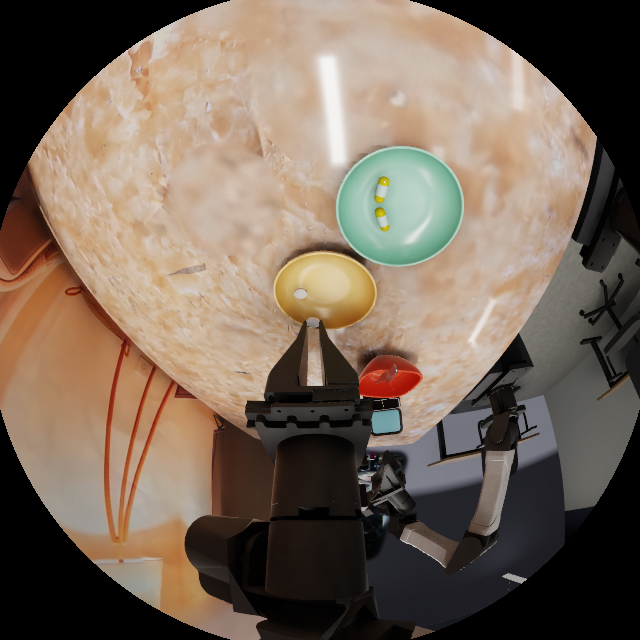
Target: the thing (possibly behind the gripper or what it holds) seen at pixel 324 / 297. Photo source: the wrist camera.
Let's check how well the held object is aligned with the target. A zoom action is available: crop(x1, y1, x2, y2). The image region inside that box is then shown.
crop(240, 180, 440, 380)
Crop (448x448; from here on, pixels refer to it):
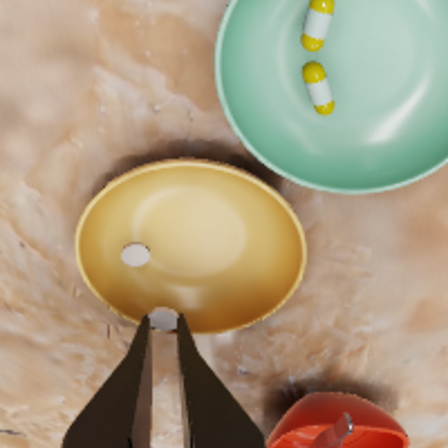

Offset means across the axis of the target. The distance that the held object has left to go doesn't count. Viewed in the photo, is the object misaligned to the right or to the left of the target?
Left

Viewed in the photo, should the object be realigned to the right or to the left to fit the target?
Right

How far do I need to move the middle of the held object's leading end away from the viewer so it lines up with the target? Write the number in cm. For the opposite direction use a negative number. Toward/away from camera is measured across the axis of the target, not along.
-1.0

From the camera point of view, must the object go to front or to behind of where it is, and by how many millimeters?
To front, 10 mm

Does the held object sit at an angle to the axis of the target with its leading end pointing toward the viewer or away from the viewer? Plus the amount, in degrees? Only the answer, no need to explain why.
toward, 2 degrees
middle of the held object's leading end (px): (164, 314)
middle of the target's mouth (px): (189, 262)
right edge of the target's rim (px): (299, 273)
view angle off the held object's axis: 51 degrees
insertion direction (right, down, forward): [0.06, -0.75, 0.66]
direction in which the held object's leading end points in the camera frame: [0.08, -0.77, 0.63]
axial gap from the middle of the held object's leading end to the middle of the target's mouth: 2.2 cm
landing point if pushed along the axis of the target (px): (168, 277)
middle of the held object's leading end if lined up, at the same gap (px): (186, 299)
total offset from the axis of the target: 1.3 cm
